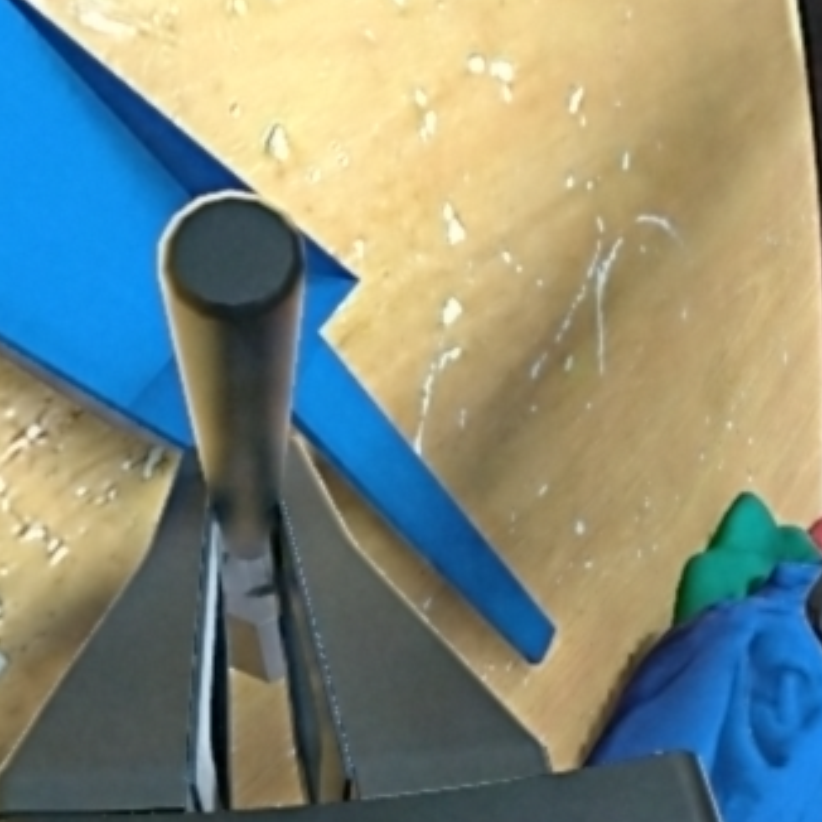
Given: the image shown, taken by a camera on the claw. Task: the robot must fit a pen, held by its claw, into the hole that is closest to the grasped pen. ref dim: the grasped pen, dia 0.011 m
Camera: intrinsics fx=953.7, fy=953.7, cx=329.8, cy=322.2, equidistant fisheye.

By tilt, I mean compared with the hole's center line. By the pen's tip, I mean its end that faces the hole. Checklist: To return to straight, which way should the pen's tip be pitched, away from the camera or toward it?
The tip should be pitched 37° toward the camera.

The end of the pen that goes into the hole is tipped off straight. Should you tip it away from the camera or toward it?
toward

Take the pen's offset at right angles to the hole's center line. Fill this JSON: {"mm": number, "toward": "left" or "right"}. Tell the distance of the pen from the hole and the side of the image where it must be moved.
{"mm": 1, "toward": "right"}

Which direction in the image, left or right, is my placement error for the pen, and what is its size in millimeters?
Left, 1 mm

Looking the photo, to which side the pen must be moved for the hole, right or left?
Right
